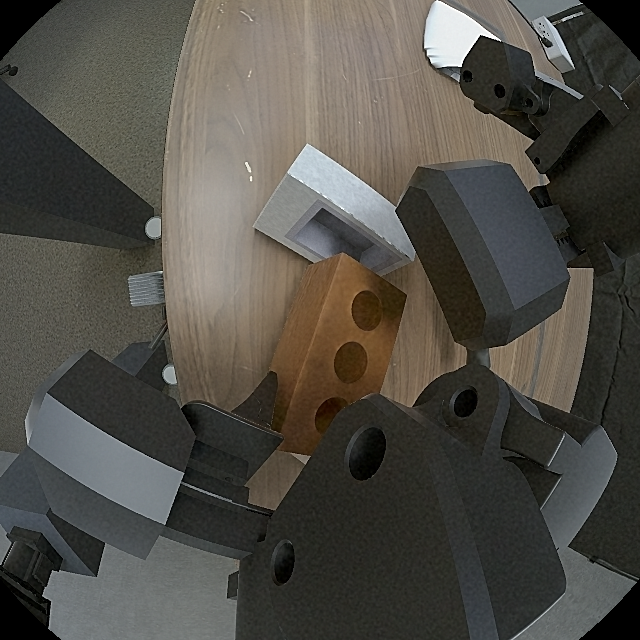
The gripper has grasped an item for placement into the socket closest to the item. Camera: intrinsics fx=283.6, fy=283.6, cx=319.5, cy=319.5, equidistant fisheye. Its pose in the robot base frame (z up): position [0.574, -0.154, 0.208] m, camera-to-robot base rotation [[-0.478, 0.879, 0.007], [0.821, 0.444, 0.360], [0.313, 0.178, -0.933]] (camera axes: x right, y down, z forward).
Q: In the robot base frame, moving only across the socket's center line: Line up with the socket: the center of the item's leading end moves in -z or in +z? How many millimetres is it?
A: -z, 6 mm
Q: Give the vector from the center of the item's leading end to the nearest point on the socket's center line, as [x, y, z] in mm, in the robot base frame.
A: [2.8, -13.8, -6.4]
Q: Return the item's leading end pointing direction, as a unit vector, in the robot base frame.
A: [-0.96, -0.07, -0.26]
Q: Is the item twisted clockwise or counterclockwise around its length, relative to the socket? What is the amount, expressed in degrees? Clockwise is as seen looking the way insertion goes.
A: Clockwise, 5°
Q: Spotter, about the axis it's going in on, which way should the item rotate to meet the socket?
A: Counterclockwise
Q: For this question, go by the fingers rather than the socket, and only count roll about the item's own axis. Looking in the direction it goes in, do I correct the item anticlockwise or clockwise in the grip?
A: anticlockwise
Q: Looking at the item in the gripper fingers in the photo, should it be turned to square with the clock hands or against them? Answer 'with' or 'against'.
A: against
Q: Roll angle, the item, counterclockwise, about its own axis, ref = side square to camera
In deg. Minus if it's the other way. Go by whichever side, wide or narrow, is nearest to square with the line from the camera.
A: -33
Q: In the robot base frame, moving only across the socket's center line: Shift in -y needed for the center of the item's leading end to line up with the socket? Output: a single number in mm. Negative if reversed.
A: 14
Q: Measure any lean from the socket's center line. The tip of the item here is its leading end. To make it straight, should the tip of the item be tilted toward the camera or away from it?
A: The tip should be tilted 9° away from the camera.
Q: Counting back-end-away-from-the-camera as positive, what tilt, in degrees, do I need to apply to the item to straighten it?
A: -9 degrees
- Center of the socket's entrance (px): (340, 246)
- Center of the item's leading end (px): (356, 279)
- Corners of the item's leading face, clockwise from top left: (306, 265), (342, 251), (408, 294), (366, 299)
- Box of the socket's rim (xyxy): [292, 207, 392, 276]
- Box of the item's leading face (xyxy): [306, 251, 408, 299]
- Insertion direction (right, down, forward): [0.31, -0.88, 0.36]
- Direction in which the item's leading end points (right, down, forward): [0.32, -0.92, 0.21]
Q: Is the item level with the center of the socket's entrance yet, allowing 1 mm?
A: No
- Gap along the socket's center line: 19 mm
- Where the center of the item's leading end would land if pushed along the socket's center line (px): (364, 253)
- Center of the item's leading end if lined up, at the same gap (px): (331, 271)
